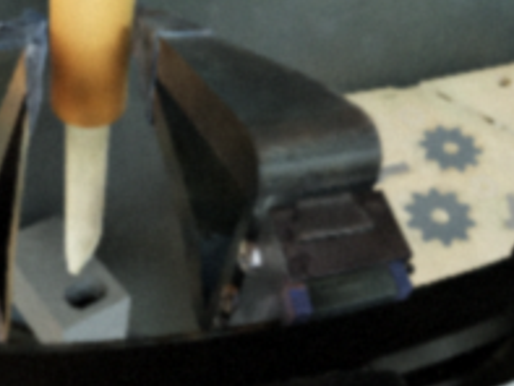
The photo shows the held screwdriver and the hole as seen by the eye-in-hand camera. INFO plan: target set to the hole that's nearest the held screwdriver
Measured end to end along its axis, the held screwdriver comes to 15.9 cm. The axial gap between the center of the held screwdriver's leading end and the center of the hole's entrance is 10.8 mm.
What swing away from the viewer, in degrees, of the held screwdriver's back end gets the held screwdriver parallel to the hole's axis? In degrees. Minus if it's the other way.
5
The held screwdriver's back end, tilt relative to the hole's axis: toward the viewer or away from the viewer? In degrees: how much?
5° toward
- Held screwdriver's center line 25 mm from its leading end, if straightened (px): [82, 214]
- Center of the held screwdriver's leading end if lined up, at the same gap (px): [86, 275]
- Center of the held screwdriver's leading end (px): [81, 261]
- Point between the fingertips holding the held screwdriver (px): [85, 15]
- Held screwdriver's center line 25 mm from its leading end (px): [83, 219]
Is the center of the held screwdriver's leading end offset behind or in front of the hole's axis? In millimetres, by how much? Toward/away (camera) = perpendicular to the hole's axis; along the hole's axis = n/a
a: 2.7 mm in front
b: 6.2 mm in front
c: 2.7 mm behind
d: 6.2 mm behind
d
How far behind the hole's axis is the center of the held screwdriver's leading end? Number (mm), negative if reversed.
6.2
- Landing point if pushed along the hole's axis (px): [81, 278]
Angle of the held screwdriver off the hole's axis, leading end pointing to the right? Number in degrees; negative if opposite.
-1
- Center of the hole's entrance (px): [85, 292]
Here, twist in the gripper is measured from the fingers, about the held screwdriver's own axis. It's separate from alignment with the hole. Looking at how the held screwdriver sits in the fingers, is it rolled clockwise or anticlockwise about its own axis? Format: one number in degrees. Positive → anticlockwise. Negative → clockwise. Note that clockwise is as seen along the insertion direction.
-33
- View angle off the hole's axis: 34°
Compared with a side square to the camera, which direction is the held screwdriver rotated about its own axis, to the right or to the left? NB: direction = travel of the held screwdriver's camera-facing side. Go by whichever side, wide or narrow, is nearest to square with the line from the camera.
Left
